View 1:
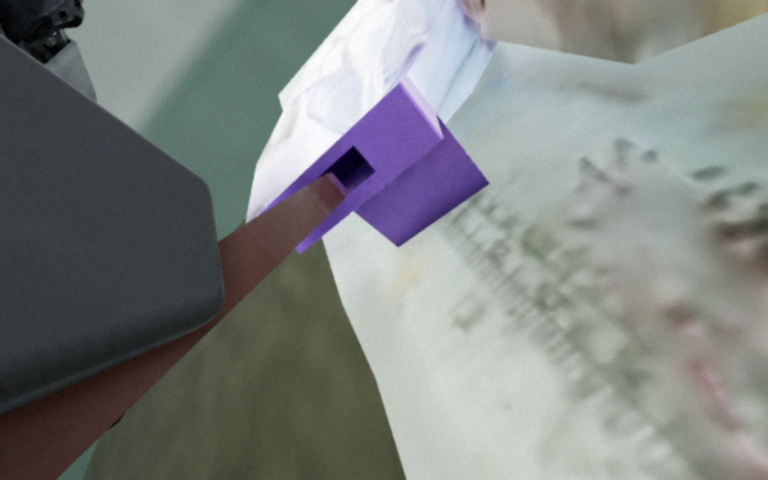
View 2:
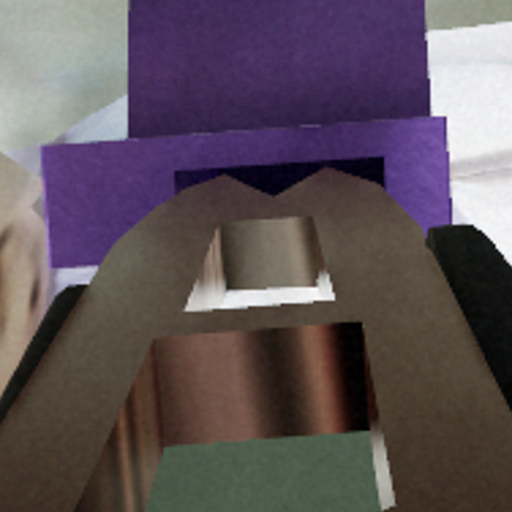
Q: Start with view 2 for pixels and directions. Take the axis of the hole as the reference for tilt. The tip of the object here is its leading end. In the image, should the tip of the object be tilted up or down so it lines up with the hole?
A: down

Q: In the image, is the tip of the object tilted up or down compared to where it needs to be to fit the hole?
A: up

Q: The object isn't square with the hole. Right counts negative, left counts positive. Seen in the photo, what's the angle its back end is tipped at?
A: -5.3°

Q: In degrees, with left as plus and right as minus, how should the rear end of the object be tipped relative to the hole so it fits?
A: +5.3°
